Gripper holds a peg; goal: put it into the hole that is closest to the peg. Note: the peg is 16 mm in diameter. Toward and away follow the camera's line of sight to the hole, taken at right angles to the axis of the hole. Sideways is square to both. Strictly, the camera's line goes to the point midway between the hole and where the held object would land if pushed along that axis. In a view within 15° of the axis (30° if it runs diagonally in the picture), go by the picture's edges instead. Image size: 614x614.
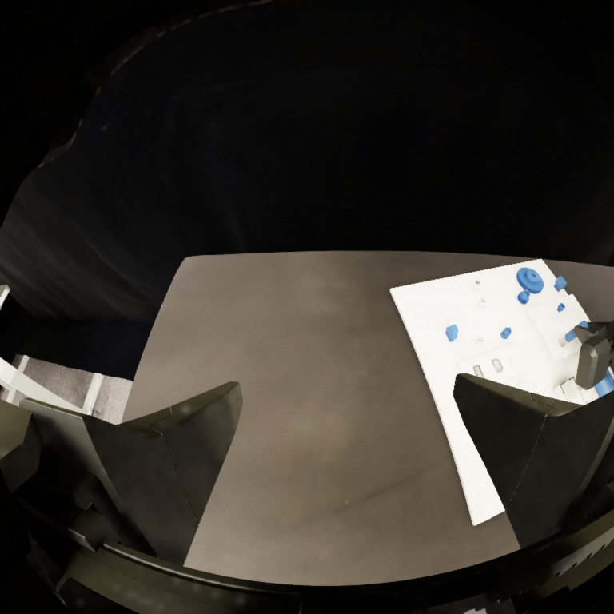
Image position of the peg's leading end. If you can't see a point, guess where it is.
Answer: (568, 337)
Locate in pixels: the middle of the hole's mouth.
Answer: (561, 342)
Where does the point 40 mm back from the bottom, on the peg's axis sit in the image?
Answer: (582, 327)
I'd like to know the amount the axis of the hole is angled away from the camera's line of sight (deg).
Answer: 50°
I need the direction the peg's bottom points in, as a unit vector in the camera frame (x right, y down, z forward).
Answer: [0.14, 0.48, 0.87]
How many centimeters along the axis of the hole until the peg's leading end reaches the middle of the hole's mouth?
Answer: 2.0 cm
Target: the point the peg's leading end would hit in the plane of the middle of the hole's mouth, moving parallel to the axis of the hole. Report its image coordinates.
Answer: (561, 343)
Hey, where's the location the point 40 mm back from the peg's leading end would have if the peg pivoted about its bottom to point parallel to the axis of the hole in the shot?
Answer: (581, 324)
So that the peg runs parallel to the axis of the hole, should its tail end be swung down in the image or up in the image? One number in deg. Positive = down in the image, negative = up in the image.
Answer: -7
